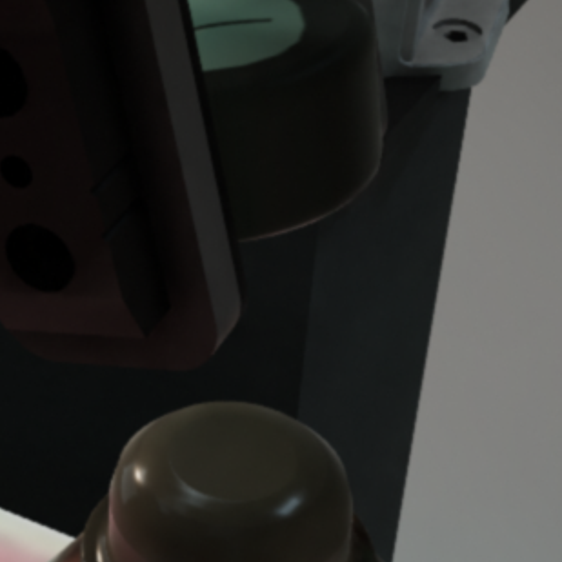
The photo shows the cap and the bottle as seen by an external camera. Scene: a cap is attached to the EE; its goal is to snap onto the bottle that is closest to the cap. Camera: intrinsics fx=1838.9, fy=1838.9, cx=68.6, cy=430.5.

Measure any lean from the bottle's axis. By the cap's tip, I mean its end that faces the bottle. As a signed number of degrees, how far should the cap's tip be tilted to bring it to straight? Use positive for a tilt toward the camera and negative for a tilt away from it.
-5°
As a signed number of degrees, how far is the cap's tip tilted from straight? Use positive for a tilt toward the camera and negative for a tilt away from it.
+5°
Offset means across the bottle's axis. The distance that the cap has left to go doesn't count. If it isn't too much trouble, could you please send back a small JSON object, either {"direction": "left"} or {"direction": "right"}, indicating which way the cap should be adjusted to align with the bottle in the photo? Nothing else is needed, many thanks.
{"direction": "right"}
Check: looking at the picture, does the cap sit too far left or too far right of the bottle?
Too far left
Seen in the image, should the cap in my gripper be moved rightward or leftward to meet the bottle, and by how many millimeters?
Rightward, 3.1 mm
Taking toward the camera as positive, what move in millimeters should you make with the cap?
1.8 mm
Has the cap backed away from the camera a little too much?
Yes
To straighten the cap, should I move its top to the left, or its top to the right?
Top to the right
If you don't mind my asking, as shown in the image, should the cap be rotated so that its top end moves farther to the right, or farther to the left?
Its top end should move 8° farther to the right.
